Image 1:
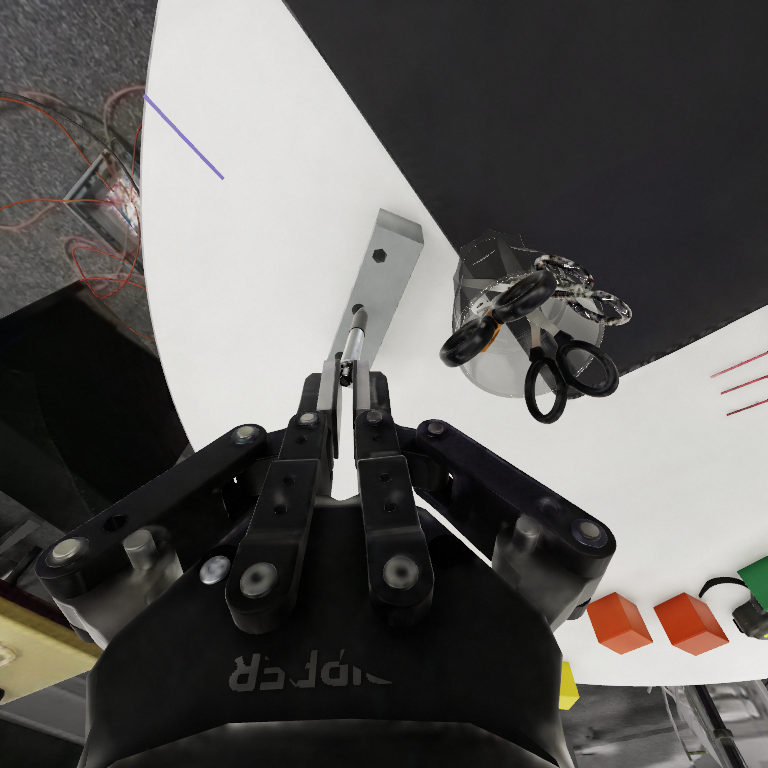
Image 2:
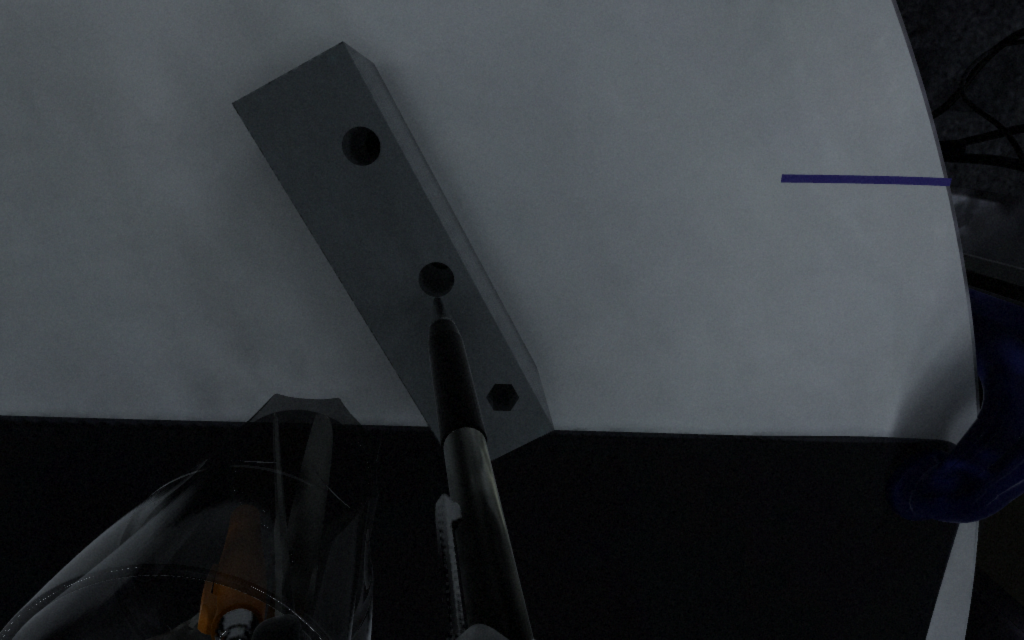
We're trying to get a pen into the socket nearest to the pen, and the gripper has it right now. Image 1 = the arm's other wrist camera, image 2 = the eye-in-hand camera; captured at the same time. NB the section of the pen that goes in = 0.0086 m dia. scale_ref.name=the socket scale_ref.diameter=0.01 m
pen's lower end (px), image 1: (363, 308)
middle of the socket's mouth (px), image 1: (358, 310)
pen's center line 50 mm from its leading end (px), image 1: (358, 326)
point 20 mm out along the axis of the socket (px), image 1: (356, 322)
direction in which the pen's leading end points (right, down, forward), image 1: [0.01, -0.38, 0.92]
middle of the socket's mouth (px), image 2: (436, 279)
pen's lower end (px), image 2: (437, 300)
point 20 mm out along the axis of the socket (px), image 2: (432, 297)
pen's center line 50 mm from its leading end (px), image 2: (455, 393)
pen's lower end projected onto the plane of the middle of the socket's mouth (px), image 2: (437, 297)
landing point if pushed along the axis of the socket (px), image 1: (364, 305)

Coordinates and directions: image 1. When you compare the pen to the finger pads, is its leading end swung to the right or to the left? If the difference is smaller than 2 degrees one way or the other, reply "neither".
right

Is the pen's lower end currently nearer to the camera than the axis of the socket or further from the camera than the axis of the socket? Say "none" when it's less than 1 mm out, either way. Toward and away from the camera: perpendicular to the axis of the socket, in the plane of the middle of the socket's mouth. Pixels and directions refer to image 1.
nearer

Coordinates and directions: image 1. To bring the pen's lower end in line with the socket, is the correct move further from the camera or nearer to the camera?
further

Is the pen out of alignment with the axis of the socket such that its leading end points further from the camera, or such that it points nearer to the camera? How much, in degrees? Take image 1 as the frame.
further, 11.0 degrees

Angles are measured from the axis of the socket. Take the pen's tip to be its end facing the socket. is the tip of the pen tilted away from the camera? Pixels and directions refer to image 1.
yes
